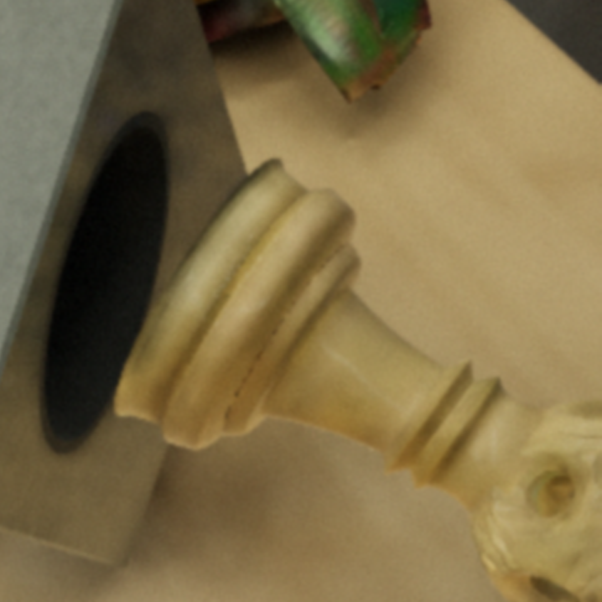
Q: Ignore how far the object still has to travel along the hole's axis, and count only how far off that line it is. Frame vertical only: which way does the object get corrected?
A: Toward the bottom
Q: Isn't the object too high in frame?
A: Yes
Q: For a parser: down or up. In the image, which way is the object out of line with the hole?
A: up
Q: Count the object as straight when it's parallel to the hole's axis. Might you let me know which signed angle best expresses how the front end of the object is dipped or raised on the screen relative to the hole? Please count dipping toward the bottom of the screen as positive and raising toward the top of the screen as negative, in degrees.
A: -17°
